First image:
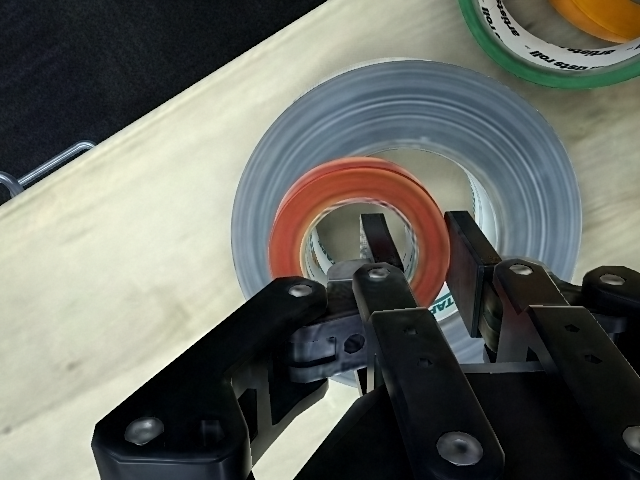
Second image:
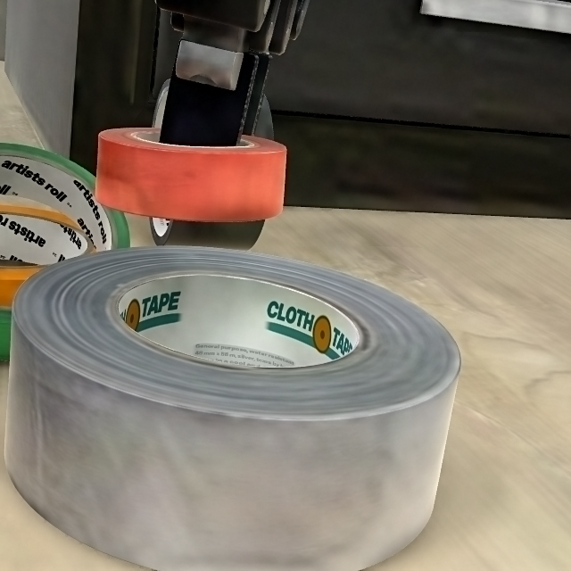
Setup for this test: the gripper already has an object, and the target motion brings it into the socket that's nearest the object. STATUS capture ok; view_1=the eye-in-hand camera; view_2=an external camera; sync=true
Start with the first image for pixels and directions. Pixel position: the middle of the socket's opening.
(401, 243)
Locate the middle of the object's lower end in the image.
(356, 238)
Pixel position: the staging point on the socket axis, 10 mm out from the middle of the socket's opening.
(403, 252)
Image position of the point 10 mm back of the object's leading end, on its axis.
(358, 247)
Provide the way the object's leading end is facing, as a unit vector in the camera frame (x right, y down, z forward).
[-0.01, -0.28, 0.96]
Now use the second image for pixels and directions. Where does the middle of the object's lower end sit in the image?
(189, 203)
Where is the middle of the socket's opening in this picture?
(239, 317)
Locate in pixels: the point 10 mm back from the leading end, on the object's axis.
(191, 169)
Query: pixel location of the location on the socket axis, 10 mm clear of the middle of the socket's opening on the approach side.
(243, 287)
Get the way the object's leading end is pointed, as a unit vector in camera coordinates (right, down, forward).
[-0.09, 0.97, 0.25]
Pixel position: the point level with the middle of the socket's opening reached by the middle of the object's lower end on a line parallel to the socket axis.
(175, 327)
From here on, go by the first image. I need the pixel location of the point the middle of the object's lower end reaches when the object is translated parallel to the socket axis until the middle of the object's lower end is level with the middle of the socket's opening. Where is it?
(356, 205)
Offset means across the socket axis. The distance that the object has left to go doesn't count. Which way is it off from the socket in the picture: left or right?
Left
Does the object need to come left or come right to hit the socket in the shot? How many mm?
Right, 15.6 mm
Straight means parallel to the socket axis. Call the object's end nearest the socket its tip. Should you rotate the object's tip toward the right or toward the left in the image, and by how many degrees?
Toward the right, 5°
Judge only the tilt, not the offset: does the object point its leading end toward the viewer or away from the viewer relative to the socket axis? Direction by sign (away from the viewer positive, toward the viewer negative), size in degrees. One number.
3
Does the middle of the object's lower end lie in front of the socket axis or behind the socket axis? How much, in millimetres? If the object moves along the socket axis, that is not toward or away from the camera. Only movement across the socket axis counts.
in front, 18.2 mm
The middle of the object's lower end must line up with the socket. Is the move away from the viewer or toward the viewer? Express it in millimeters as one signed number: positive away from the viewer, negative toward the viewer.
18.2
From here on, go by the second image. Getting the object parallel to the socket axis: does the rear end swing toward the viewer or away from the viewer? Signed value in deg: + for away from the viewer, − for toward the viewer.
-5
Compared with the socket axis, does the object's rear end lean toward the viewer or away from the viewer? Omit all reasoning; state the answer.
away
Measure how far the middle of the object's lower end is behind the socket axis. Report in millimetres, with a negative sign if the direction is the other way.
-14.6
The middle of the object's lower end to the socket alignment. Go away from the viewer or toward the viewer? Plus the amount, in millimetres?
away, 14.6 mm
